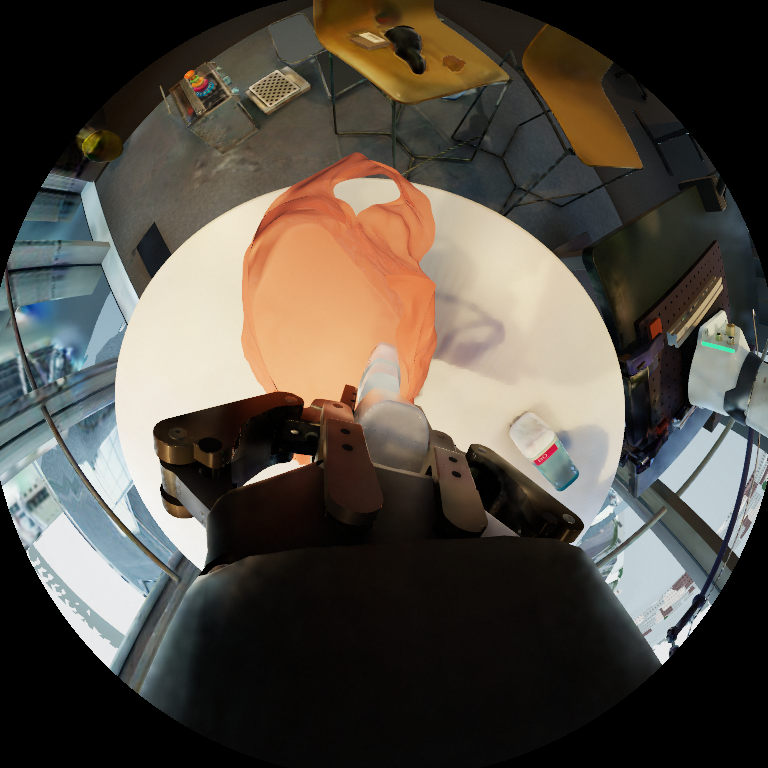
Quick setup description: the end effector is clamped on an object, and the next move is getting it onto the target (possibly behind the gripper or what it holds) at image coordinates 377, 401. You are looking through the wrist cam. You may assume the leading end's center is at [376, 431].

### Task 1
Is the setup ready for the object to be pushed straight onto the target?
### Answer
Not yet. Tilt the object's tail end 5 degrees left and 14 degrees farther from the camera, pivoting on its leading end. Shift the object 0.7 mm left. Then slide it straight on.

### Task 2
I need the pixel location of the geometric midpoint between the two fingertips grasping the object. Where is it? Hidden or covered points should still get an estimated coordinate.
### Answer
[378, 411]

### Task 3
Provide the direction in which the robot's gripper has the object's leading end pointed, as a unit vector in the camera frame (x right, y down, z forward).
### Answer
[-0.10, -0.08, 0.99]

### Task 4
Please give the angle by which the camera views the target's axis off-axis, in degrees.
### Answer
23

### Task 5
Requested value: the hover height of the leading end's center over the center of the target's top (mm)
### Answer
40.2

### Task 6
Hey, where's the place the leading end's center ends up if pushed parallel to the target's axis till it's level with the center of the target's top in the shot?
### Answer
[378, 401]
